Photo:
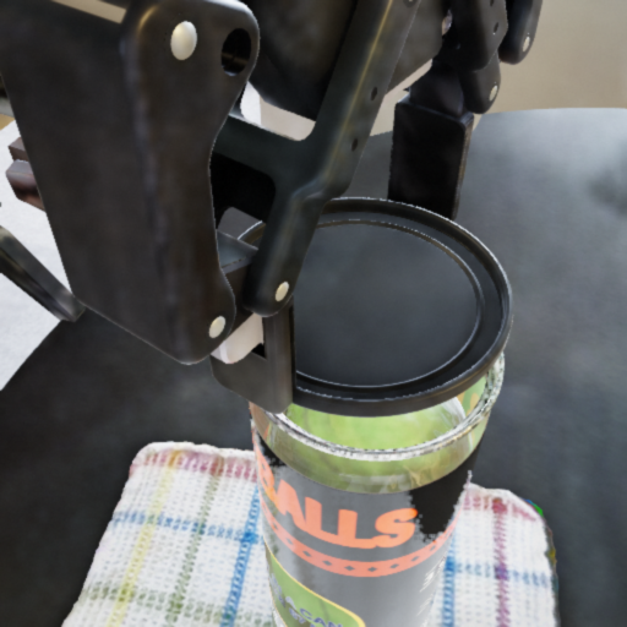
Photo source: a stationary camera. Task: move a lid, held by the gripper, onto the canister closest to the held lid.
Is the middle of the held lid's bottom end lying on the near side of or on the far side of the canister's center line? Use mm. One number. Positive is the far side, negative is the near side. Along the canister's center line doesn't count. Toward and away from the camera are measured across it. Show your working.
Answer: Lower end at [359, 299], canister at [371, 344]
Gap along the axis ≈ 14.1 mm
Pushed straight on, it lands at [357, 334]
Its miss has a component of 9.0 px to the far side
Scale that way ≈ 2.54 px/mm
Offset = 9.0 / 2.54 = 3.5 mm
Final answer: +3.5

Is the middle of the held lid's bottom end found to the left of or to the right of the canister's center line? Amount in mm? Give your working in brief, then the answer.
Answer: Lower end at [359, 299], canister at [371, 344]
Gap along the axis ≈ 14.1 mm
Pushed straight on, it lands at [357, 334]
Its miss has a component of 15.0 px left
Scale that way ≈ 3.47 px/mm
Offset = 15.0 / 3.47 = 4.3 mm
Final answer: left, 4.3 mm

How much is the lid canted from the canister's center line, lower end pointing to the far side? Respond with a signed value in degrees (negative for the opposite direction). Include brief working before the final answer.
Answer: If it were straight, the lid would be seen about 46° from end-on
It's seen about 46° from end-on
Its back end leans 46 - 46 = 0°
Final answer: 0
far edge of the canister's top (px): [377, 258]
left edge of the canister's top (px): [241, 334]
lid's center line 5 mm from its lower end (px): [360, 286]
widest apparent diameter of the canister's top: 266 px
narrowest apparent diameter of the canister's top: 195 px
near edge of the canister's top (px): [364, 456]
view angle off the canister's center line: 42°
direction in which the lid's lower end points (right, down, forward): [0.00, 0.71, 0.71]
